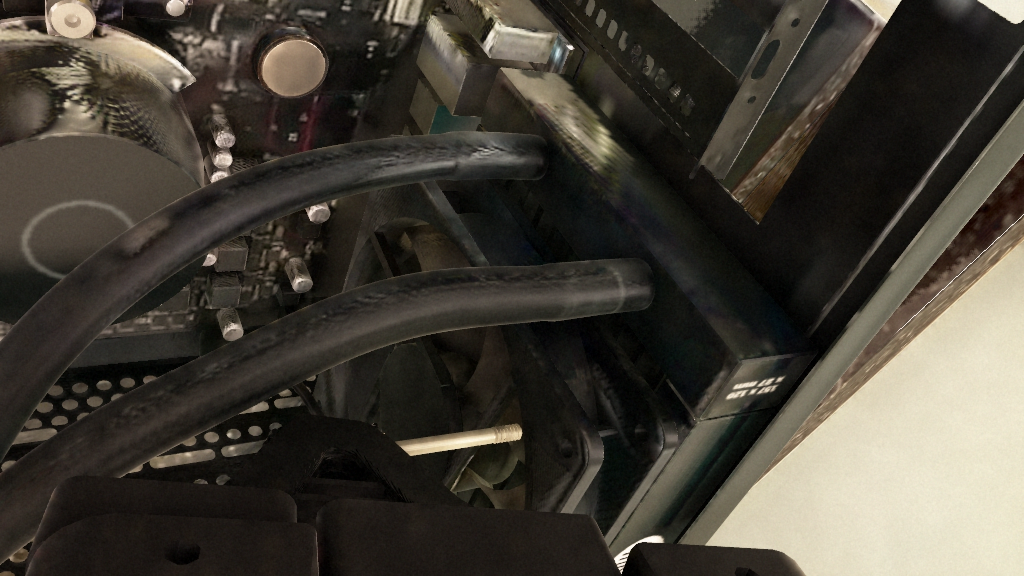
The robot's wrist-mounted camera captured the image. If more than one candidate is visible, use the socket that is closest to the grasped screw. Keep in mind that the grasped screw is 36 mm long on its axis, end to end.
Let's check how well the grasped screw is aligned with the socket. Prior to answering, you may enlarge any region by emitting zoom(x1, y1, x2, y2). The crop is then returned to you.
zoom(350, 280, 630, 560)
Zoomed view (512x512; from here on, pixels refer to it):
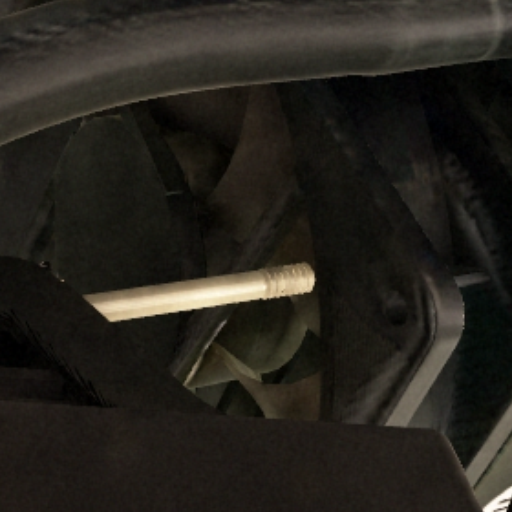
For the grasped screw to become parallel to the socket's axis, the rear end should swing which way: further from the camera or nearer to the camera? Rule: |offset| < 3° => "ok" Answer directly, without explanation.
ok
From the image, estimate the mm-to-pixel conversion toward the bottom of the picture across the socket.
8.8
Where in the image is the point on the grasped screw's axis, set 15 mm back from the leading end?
(192, 294)
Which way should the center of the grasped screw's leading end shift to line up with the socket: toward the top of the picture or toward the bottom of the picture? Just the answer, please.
Down
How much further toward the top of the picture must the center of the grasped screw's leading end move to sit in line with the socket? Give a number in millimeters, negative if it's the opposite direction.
-5.3
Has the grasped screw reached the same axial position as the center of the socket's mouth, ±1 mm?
No
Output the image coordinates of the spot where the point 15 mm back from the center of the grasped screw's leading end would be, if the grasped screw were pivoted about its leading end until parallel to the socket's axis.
(194, 296)
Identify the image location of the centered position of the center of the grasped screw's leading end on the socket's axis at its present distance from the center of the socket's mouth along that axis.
(330, 321)
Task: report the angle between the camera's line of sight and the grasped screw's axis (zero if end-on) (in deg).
60
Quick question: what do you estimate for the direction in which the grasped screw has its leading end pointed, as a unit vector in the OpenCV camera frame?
[0.86, -0.04, 0.51]
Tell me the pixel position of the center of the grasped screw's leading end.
(309, 277)
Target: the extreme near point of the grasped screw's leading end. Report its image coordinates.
(317, 275)
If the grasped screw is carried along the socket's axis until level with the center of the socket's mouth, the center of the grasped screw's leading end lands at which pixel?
(374, 265)
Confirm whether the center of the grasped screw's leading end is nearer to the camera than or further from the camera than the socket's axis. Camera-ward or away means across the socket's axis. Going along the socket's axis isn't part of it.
Further
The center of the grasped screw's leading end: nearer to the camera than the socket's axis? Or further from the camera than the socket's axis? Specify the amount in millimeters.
2.7 mm further
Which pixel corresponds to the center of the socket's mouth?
(395, 308)
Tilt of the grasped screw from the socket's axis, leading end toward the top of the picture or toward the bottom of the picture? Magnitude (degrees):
1° down
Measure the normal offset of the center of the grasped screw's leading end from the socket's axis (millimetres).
5.9
